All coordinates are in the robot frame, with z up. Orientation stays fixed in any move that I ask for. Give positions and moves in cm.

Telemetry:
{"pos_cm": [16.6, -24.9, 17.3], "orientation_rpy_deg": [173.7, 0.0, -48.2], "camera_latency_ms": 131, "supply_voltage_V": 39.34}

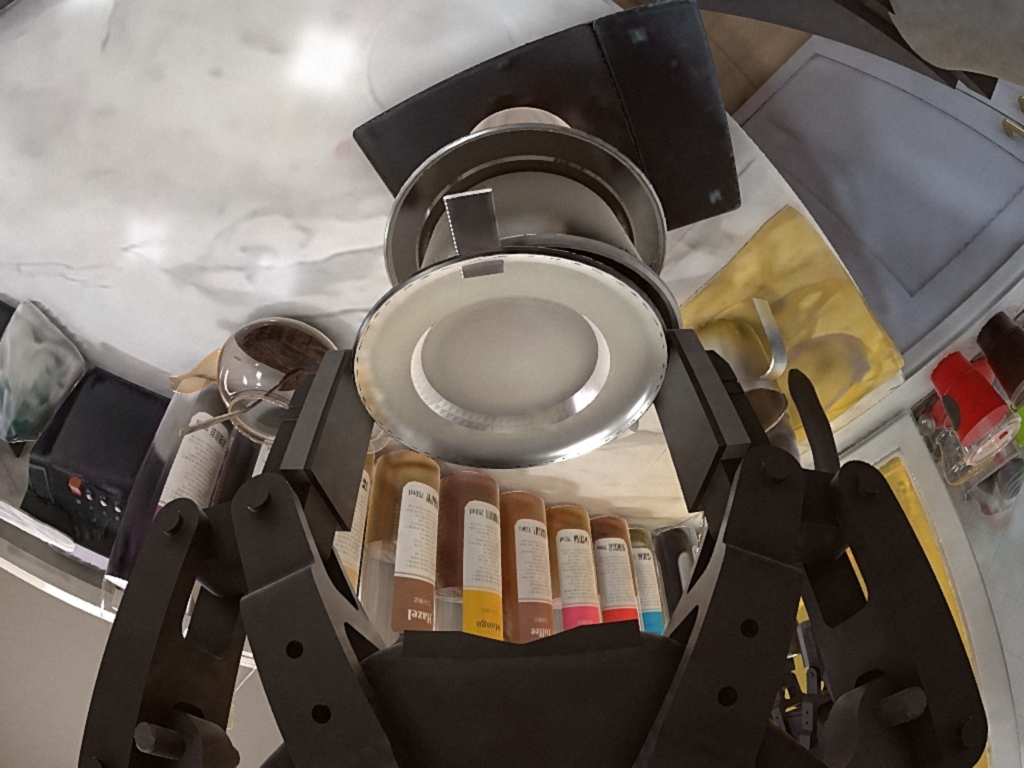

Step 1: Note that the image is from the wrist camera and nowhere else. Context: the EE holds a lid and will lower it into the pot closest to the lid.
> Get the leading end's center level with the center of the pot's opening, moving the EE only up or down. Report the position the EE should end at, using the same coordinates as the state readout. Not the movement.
[16.6, -24.9, 17.2]
